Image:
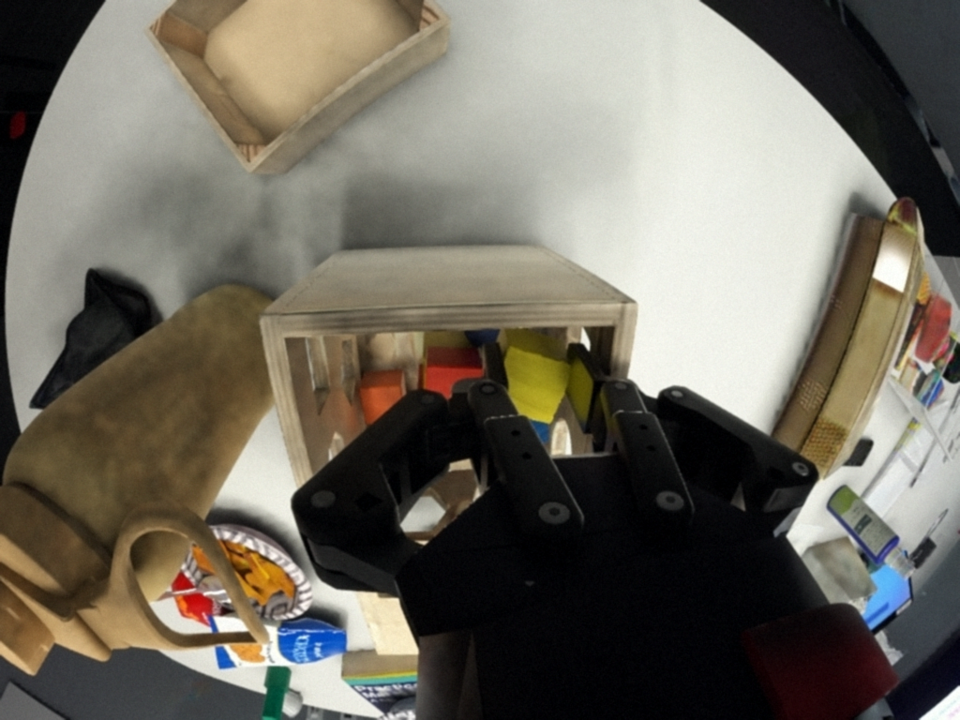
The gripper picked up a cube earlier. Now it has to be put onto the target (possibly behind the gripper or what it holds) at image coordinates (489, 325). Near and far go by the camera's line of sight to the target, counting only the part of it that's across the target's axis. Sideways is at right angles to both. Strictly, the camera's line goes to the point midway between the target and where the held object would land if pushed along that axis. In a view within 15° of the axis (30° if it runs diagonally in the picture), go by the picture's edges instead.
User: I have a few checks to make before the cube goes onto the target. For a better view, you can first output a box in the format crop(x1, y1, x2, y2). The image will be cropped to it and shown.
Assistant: crop(460, 270, 610, 420)
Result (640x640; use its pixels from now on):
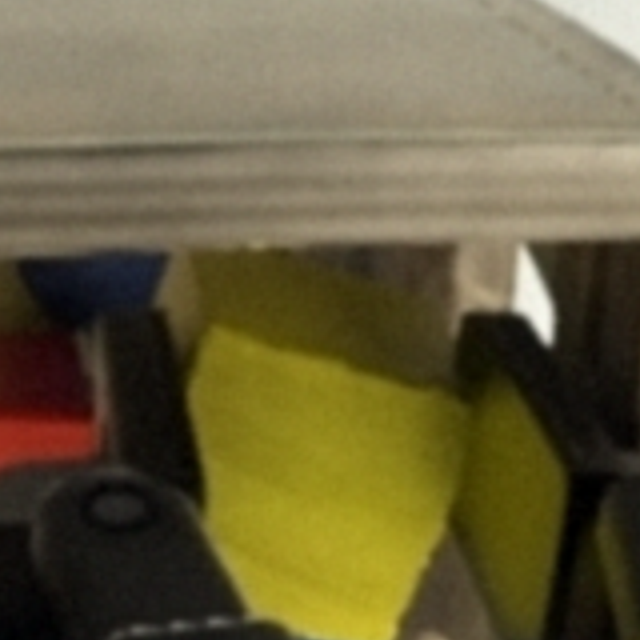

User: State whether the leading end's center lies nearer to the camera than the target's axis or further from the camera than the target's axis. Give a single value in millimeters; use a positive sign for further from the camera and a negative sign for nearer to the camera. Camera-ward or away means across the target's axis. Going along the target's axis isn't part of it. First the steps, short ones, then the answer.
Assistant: Leading end at [264, 380], target at [125, 236]
Gap along the axis ≈ 38.2 mm
Pushed straight on, it lands at [204, 262]
Its miss has a component of 56.5 px further from the camera
Scale that way ≈ 7.28 px/mm
Offset = 56.5 / 7.28 = 7.8 mm
Answer: 7.8

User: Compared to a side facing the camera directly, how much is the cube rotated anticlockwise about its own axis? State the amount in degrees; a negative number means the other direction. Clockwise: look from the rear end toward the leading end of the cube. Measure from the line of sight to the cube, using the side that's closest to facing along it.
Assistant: -36

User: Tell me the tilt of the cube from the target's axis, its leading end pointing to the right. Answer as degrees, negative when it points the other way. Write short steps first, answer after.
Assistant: Leading end at [264, 380]
20 mm back along its center line: [291, 465]
If it were straight, that would be at [305, 461]
The difference has a component of 14.6 px to the left
At about 10.06 px/mm, that's 14.6 / 10.06 = 1.5 mm
Its rear end leans asin(1.5 / 20) = 4° that way, so its leading end points to the right
Answer: 4

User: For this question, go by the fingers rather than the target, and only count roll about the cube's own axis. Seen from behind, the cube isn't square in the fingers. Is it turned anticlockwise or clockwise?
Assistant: clockwise

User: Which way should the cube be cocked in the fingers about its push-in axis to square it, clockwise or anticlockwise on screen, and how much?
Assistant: anticlockwise, 17°
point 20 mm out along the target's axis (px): [148, 291]
